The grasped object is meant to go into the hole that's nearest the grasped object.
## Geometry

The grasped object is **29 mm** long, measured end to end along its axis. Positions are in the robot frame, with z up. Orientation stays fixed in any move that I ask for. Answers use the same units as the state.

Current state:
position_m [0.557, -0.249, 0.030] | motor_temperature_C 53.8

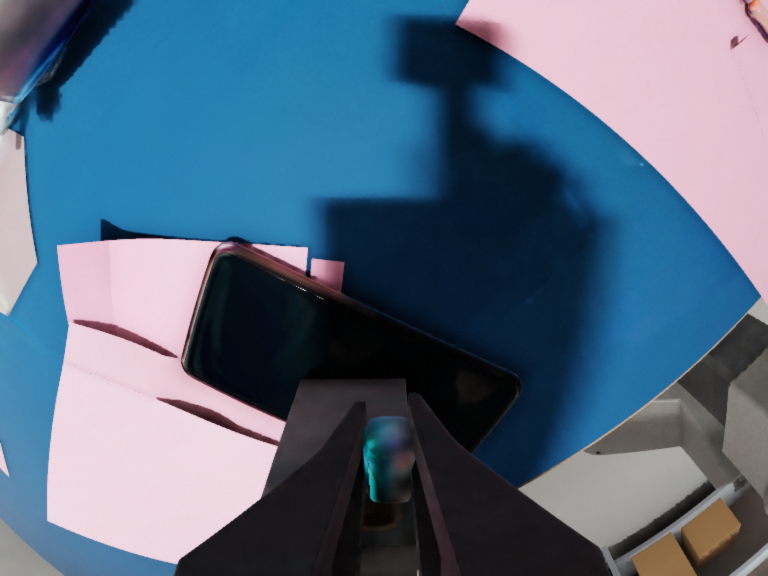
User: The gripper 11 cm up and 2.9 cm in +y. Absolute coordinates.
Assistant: [0.557, -0.220, 0.140]
